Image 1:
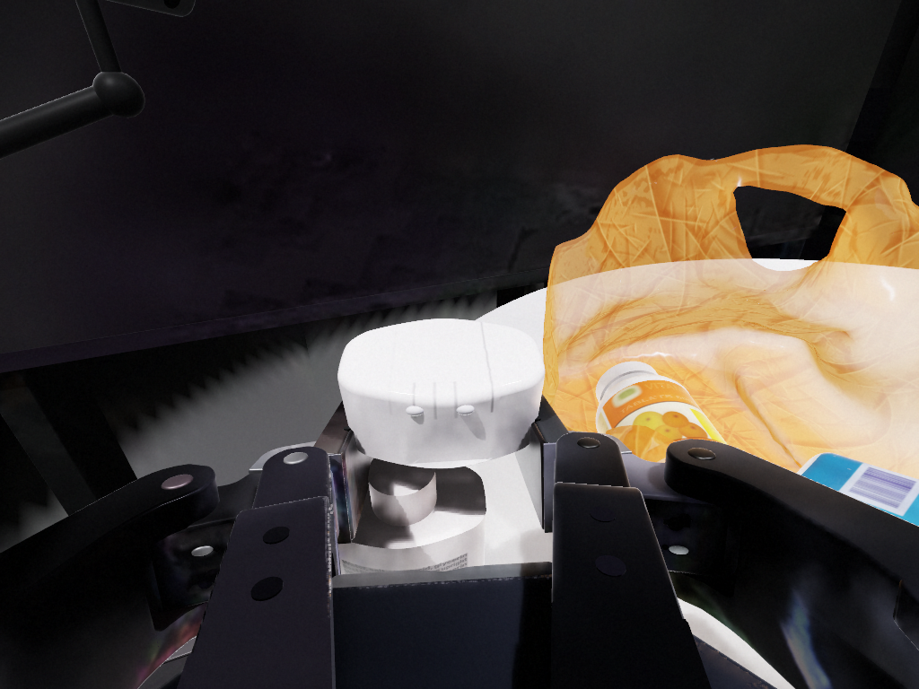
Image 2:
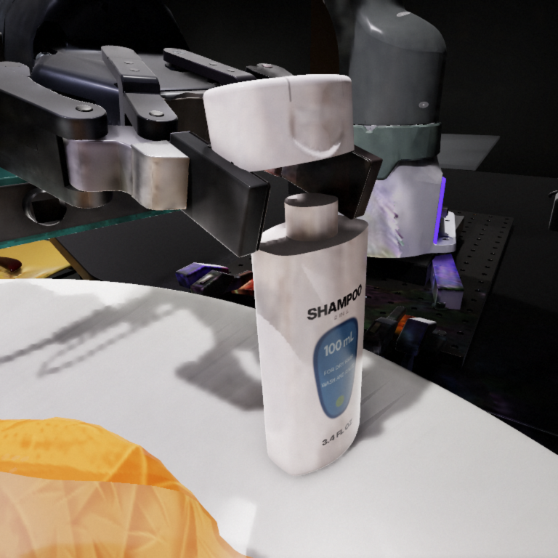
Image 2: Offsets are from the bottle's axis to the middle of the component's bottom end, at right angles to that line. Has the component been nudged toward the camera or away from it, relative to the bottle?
Toward it
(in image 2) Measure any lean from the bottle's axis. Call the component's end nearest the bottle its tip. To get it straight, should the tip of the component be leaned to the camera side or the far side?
Lean it 3° to the far side.
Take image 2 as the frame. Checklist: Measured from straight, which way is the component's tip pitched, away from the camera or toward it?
The tip is pitched 3° toward the camera.
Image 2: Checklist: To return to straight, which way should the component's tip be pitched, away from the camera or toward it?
The tip should be pitched 3° away from the camera.
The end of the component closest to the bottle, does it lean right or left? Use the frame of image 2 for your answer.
It leans right.
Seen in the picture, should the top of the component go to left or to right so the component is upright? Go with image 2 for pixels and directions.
right
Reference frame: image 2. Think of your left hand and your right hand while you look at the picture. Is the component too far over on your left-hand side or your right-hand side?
It's too far over on the left-hand side.
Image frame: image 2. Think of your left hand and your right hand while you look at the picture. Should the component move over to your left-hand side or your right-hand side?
It should move over to the right-hand side.
